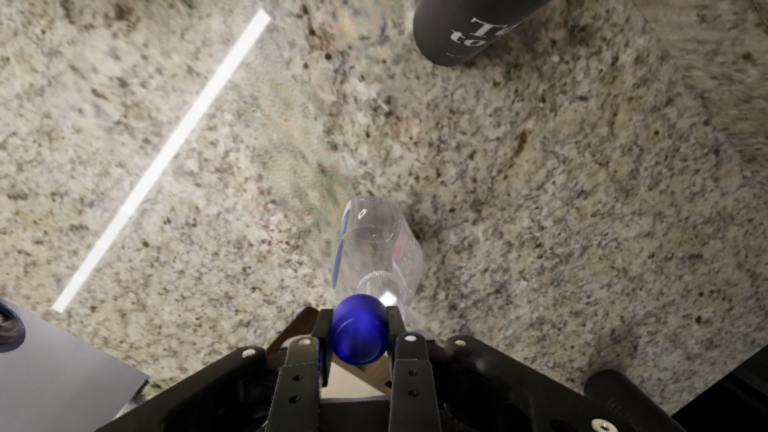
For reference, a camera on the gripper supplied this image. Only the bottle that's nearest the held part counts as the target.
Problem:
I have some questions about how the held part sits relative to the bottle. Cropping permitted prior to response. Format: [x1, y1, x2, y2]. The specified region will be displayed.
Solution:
[270, 240, 420, 390]
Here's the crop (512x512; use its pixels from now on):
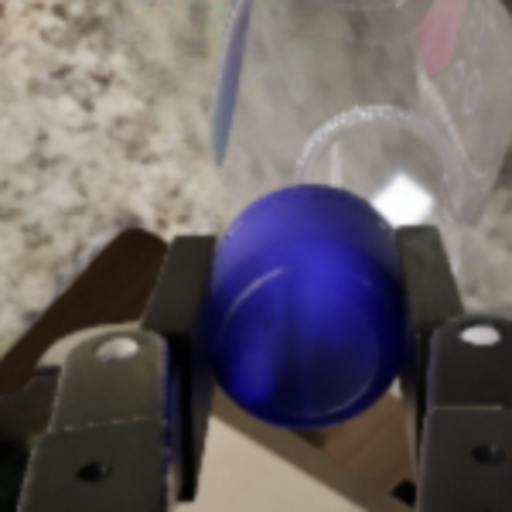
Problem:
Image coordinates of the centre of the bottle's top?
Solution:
(386, 253)
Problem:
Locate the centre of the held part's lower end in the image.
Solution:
(309, 272)
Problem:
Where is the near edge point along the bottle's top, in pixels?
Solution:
(384, 186)
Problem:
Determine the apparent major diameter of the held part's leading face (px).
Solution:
192
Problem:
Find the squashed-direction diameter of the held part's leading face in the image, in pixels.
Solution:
175
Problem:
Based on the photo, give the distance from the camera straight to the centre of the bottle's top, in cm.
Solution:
17.1 cm
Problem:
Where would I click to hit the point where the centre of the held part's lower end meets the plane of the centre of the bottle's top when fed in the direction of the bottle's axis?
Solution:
(309, 254)
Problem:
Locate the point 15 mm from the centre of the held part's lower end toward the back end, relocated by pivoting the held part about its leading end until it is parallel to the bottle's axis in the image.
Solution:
(308, 337)
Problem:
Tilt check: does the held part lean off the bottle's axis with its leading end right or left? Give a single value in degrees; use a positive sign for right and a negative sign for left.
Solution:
-1
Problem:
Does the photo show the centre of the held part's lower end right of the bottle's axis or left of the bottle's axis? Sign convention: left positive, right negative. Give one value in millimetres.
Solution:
+12.7
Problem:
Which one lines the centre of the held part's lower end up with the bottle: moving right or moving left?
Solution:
right
